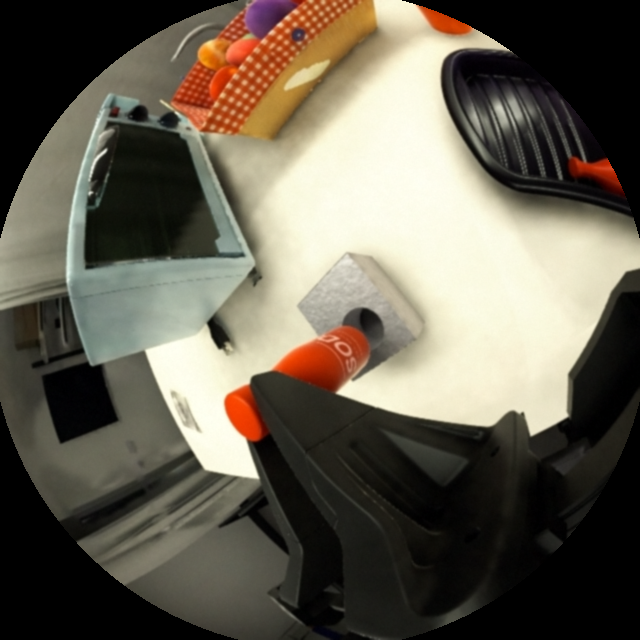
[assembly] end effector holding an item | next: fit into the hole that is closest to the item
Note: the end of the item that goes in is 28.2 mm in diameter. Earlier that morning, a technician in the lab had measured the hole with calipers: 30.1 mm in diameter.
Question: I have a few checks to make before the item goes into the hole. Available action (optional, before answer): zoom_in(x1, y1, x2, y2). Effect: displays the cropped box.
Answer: zoom_in(180, 250, 430, 500)
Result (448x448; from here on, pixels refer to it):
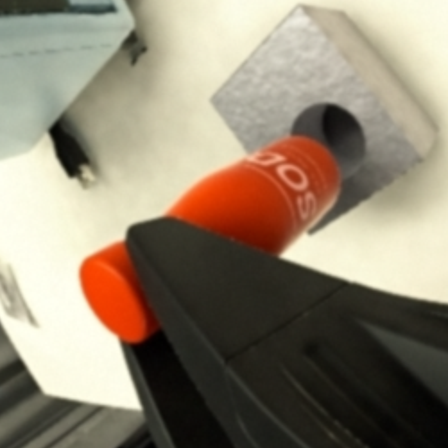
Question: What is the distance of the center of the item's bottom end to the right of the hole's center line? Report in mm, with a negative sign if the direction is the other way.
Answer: 0.0
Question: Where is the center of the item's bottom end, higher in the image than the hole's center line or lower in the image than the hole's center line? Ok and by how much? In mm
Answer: lower, 6.4 mm
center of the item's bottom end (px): [302, 176]
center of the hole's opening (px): [326, 143]
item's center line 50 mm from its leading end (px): [210, 241]
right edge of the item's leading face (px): [342, 183]
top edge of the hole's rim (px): [328, 102]
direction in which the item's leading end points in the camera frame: [0.53, -0.20, 0.82]
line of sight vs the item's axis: 32°
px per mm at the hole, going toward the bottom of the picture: 2.6
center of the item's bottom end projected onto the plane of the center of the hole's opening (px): [325, 159]
